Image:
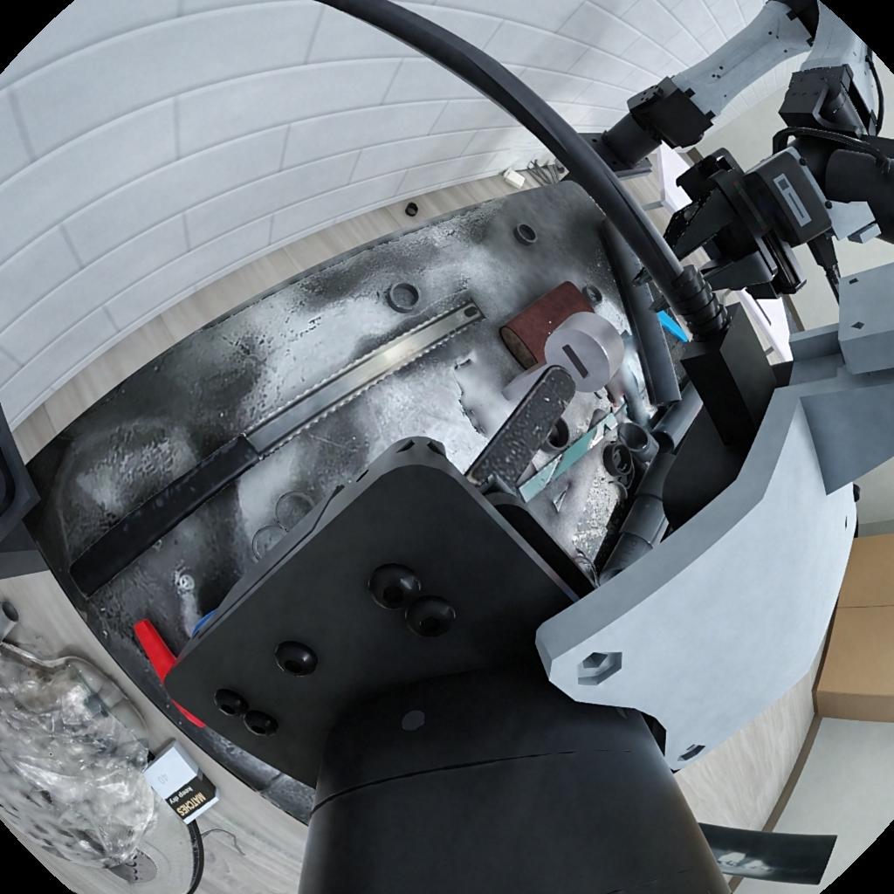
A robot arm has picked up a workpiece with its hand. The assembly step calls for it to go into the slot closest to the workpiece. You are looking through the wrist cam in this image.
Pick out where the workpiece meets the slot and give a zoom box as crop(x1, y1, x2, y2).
crop(490, 310, 650, 470)
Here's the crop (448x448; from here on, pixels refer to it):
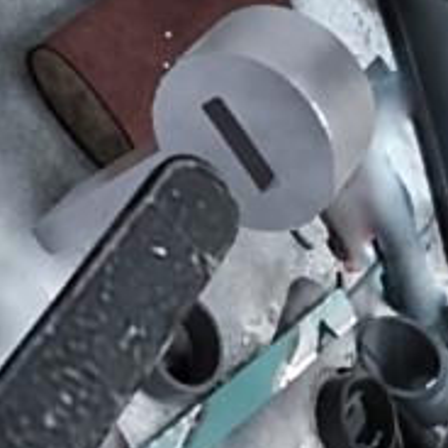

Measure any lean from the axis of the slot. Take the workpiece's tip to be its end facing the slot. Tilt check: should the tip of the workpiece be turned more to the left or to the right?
right

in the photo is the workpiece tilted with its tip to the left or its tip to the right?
left

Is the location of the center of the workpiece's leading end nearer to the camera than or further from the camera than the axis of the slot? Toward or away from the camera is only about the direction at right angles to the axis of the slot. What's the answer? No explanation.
Nearer

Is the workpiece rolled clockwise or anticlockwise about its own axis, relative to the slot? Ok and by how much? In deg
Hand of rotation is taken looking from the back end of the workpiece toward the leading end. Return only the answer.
Anticlockwise, 6°

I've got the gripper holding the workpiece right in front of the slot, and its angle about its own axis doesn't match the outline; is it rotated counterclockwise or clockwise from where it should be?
It's rotated 6° counterclockwise from where it should be.
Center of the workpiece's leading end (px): (214, 175)
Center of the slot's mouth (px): (241, 145)
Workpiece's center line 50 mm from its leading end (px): (88, 353)
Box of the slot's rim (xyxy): [199, 94, 282, 193]
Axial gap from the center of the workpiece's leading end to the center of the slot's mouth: 16.0 mm
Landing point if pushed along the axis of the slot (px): (252, 134)
